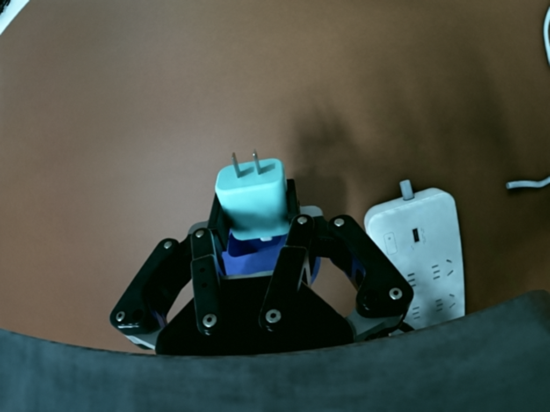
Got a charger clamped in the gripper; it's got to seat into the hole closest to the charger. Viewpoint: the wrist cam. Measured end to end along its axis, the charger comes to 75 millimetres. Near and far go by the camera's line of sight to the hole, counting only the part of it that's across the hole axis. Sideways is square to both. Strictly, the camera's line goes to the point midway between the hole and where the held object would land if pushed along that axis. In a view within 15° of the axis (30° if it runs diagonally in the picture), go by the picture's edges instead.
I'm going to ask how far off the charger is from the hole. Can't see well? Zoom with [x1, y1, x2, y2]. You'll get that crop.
[180, 100, 350, 270]
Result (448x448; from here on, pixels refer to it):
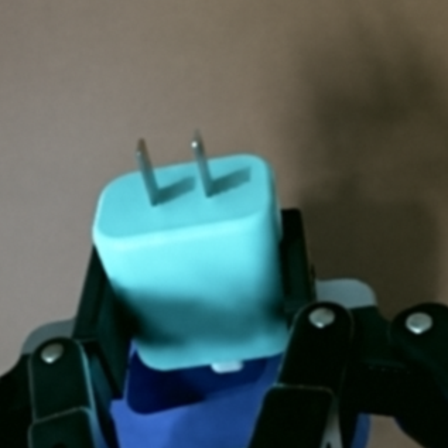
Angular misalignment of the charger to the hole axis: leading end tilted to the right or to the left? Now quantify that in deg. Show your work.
Leading end at (229,366)
50 mm back along its center line: (191,227)
If it were straight, that would be at (153,239)
The difference has a component of 38.1 px to the right
At about 4.2 px/mm, that's 38.1 / 4.2 = 9.1 mm
Its tail end leans asin(9.1 / 50) = 10° that way, so its leading end points to the left
Final answer: left, 10°
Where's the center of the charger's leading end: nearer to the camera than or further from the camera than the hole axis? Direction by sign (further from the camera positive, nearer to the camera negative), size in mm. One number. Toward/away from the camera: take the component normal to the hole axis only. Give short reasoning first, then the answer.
Leading end at (229,366), hole at (194,362)
Gap along the axis ≈ 1.4 mm
Pushed straight in, it lands at (231,369)
Its miss has a component of 25.7 px nearer to the camera
Scale that way ≈ 2.44 px/mm
Offset = 25.7 / 2.44 = 10.5 mm
Final answer: -10.5
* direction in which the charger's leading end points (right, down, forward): [0.16, 0.74, 0.66]
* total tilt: 11°
